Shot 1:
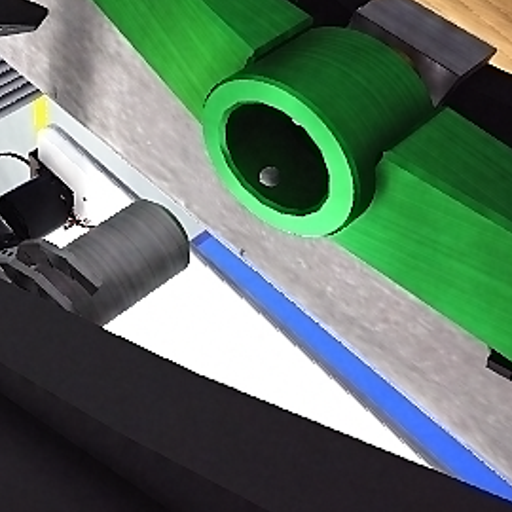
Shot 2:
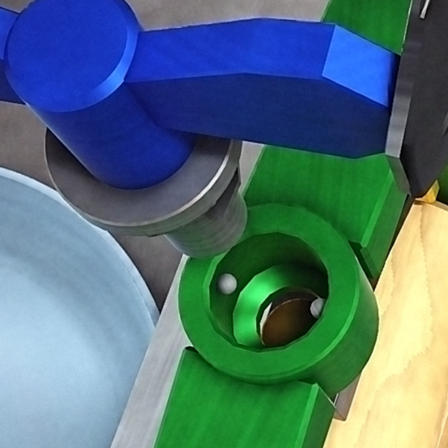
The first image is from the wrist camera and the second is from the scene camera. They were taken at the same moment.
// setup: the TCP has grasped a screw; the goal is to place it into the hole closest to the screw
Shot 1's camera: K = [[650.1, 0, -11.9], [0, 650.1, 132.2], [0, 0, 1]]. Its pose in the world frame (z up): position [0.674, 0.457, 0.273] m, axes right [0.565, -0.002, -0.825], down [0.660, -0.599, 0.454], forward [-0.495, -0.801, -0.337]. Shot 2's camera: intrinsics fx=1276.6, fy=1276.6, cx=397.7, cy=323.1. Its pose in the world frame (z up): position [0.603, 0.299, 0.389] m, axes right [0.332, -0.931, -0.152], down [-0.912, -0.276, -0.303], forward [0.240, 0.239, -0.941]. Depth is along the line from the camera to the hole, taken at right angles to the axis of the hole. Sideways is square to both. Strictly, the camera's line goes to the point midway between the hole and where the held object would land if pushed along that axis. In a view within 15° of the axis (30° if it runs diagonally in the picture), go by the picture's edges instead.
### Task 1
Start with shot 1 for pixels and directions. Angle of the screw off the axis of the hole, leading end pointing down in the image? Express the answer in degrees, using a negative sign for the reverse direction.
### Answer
1

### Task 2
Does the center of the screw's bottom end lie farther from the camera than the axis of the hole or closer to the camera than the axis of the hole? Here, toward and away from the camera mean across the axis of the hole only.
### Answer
closer
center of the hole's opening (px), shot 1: (269,159)
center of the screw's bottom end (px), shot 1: (167,229)
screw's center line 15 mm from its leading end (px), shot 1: (87,283)
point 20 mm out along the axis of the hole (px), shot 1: (181,220)
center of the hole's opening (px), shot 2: (267,288)
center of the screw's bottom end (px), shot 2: (209,222)
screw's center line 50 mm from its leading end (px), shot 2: (75,53)
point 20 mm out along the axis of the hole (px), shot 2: (233,243)
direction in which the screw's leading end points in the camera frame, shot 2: [0.14, 0.28, 0.95]
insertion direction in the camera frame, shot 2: [0.15, 0.30, 0.94]
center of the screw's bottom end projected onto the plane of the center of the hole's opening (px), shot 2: (253,279)
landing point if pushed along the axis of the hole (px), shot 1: (279,152)
